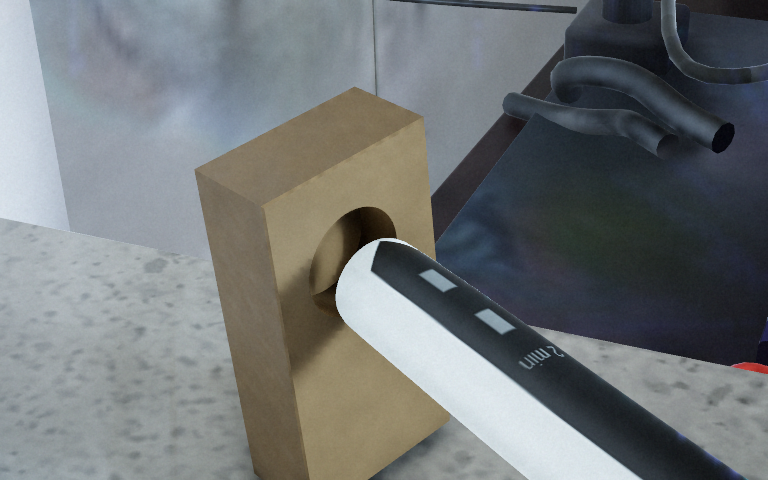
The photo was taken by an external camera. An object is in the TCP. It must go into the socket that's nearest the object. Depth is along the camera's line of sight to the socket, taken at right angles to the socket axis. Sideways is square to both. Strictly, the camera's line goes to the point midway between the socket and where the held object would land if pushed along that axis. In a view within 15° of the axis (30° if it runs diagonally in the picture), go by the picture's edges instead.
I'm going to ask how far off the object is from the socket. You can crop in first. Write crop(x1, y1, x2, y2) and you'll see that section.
crop(190, 20, 650, 480)
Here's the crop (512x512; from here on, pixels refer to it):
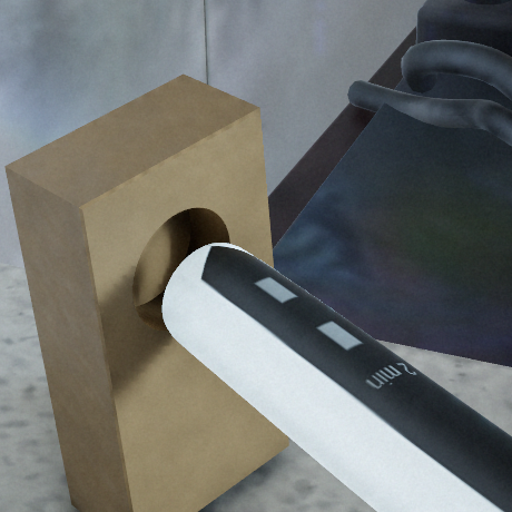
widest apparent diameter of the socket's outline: 132 px
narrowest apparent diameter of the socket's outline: 85 px
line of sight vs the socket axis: 49.6 degrees
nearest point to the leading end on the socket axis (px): (204, 282)
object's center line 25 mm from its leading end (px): (280, 346)
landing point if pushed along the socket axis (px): (180, 276)
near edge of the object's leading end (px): (170, 271)
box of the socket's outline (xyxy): [133, 208, 230, 330]
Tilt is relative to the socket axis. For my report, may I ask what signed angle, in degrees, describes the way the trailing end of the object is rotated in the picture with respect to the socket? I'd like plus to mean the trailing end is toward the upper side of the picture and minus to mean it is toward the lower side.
-5.1°
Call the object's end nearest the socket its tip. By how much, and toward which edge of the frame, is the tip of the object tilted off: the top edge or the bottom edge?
5.1° toward the top edge
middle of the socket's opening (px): (182, 269)
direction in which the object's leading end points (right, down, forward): [-0.64, -0.44, 0.63]
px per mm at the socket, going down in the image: 4.7
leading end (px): (201, 289)
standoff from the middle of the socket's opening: 6.9 mm
